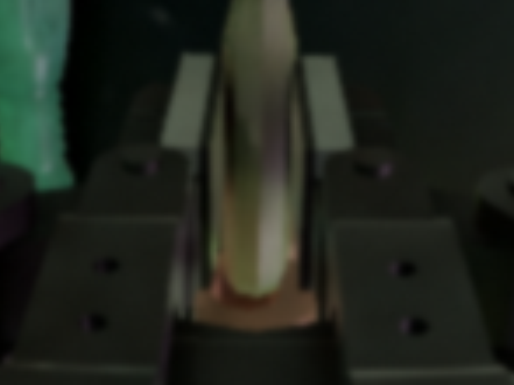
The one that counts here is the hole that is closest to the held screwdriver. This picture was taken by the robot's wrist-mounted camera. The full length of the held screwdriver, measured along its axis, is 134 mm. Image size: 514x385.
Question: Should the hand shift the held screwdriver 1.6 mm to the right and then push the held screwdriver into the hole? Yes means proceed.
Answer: No. That move goes the wrong way. Tilt the held screwdriver's tail end 8° further from the camera, pivoting on its leading end. Move the held screwdriver 1.6 mm to the left. Then guide it straight in.
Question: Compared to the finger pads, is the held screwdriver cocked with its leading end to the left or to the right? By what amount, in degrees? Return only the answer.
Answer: 0°
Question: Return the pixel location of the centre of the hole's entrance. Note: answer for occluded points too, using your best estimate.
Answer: [246, 289]
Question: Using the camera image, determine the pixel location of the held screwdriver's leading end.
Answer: [254, 277]
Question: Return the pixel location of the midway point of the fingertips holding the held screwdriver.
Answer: [257, 128]
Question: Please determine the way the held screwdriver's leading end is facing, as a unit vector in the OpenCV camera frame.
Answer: [-0.01, 0.91, 0.41]
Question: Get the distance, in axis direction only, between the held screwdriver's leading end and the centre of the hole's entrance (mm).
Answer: 2.9 mm
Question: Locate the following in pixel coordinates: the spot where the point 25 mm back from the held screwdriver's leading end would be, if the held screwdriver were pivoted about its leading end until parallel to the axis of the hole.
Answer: [254, 153]
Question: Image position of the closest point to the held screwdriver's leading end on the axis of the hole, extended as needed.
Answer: [246, 276]
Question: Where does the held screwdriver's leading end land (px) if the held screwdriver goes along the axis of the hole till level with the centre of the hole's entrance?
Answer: [254, 290]
